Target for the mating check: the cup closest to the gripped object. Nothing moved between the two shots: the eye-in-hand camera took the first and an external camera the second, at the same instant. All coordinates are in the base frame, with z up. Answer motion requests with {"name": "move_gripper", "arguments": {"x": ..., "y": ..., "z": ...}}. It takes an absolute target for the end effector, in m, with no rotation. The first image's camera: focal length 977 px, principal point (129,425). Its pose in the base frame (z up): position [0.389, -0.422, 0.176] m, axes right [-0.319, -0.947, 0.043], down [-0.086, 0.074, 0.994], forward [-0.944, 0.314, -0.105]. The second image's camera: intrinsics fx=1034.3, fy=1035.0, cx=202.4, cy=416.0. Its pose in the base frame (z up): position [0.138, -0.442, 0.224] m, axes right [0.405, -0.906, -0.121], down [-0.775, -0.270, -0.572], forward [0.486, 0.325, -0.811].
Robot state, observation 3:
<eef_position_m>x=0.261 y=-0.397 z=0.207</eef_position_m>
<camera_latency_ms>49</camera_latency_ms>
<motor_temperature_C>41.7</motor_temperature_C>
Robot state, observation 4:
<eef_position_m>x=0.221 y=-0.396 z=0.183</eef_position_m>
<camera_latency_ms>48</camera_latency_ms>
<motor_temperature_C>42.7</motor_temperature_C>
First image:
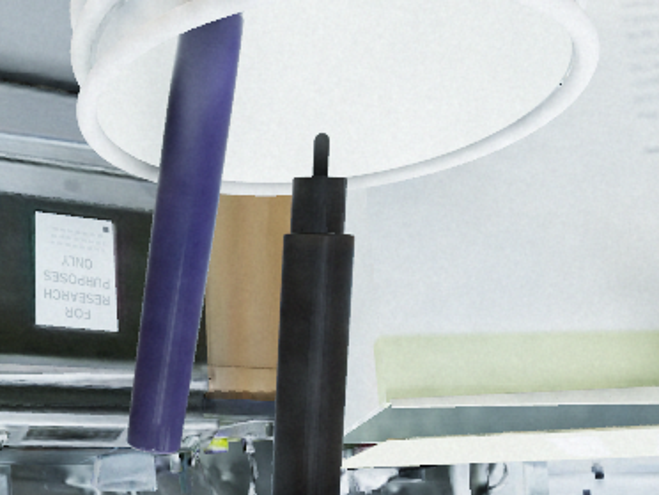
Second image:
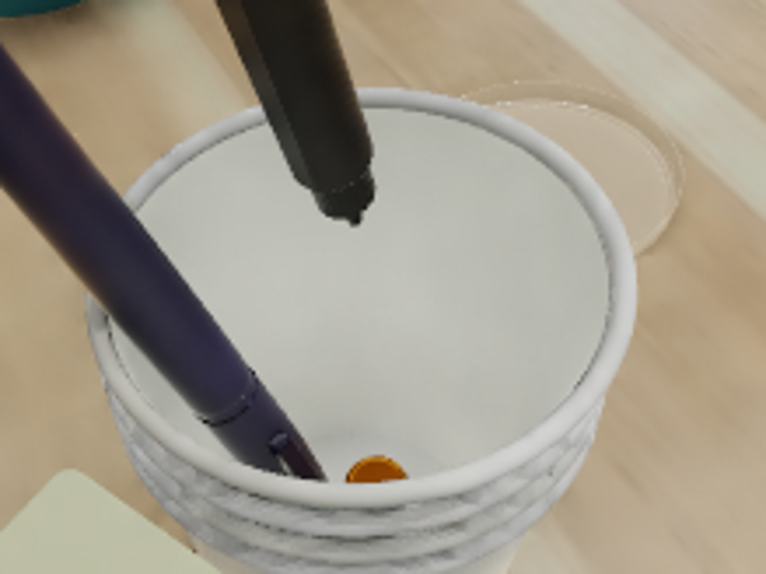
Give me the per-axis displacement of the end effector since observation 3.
x=-0.040 y=0.001 z=-0.024

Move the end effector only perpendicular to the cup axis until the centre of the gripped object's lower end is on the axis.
{"name": "move_gripper", "arguments": {"x": 0.217, "y": -0.397, "z": 0.183}}
